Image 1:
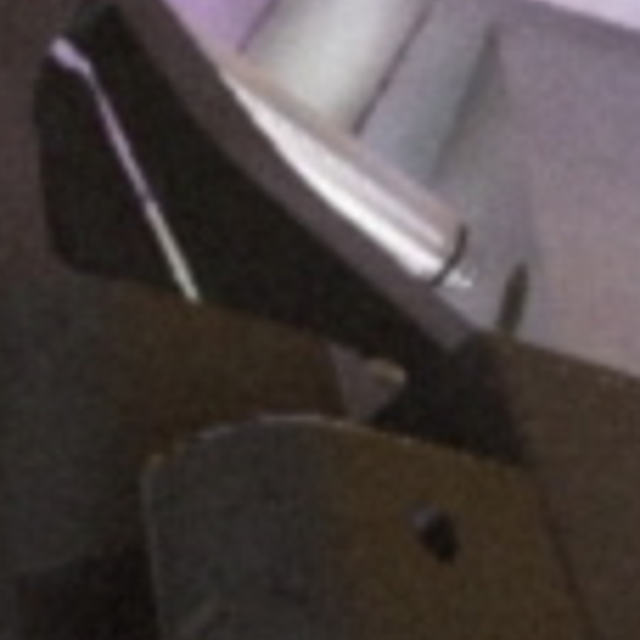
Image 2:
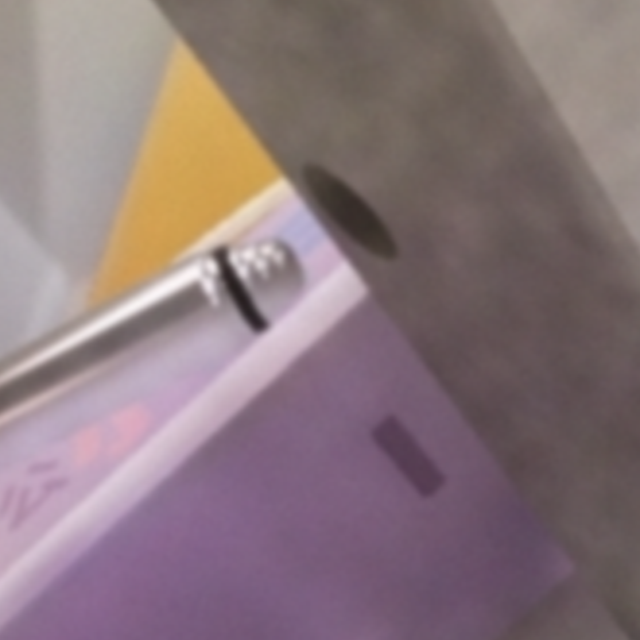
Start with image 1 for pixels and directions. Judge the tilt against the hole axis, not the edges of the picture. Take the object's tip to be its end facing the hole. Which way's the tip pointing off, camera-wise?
Away from the camera.
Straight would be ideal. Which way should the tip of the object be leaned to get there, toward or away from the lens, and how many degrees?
Toward the lens, 15°
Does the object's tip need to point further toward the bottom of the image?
No
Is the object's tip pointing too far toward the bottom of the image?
Yes
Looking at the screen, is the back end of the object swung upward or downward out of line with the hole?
upward
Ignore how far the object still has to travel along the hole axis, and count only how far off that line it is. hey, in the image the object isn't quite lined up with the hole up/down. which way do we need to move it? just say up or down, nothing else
down
